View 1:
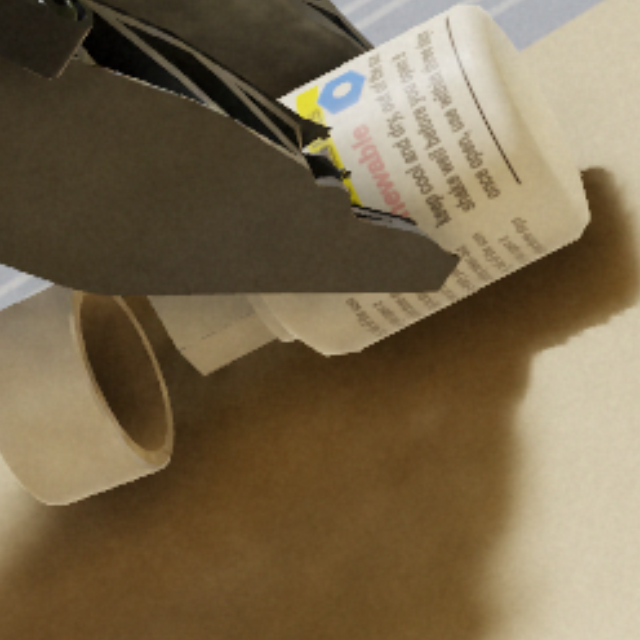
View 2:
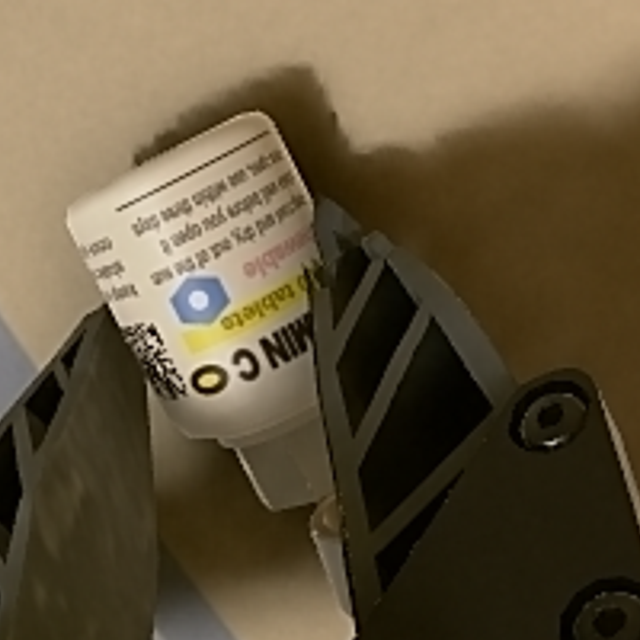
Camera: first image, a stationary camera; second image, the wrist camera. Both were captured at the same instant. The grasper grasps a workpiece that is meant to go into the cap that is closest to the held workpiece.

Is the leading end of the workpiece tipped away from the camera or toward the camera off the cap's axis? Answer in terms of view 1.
Toward
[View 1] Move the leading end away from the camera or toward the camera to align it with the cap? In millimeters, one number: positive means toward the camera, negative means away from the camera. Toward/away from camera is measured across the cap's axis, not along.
6.3
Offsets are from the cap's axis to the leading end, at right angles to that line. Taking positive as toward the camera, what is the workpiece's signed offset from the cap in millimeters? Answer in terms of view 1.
-6.3 mm
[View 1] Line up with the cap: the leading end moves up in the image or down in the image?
Down
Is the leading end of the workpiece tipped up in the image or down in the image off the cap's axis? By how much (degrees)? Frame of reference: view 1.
5 deg down
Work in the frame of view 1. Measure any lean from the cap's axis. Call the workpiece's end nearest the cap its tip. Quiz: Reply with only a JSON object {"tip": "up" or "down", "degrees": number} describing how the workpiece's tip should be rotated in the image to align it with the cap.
{"tip": "up", "degrees": 5}
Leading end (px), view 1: [170, 302]
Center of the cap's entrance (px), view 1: [123, 369]
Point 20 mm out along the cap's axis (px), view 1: [284, 302]
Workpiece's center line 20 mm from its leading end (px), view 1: [328, 219]
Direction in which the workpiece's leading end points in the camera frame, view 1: [-0.87, 0.45, 0.20]
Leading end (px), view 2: [322, 473]
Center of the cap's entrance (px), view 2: [393, 496]
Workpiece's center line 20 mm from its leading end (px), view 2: [253, 338]
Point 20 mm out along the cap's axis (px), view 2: [348, 355]
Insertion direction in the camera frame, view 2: [0.33, 0.94, 0.10]
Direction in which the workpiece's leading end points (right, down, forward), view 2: [0.46, 0.89, 0.07]
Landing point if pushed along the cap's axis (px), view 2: [335, 512]
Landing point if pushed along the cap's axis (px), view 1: [124, 321]
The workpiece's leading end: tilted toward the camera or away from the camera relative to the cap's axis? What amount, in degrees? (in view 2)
1 deg toward
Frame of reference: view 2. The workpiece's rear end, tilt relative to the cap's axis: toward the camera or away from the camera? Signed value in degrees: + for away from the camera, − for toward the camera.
1
